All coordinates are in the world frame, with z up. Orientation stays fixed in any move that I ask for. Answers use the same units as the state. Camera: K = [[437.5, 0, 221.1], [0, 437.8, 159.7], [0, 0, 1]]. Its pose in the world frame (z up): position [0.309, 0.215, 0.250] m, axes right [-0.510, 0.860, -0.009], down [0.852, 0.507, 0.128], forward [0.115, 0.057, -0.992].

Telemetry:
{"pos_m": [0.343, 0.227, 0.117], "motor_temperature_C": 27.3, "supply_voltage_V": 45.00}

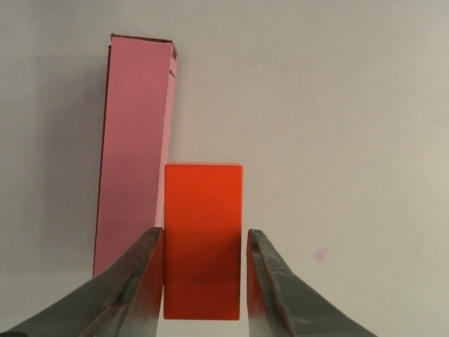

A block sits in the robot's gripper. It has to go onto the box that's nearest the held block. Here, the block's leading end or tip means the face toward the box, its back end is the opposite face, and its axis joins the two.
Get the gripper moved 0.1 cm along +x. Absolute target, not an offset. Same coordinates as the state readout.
[0.344, 0.227, 0.117]
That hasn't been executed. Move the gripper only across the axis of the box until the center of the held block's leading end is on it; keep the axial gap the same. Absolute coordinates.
[0.352, 0.193, 0.117]
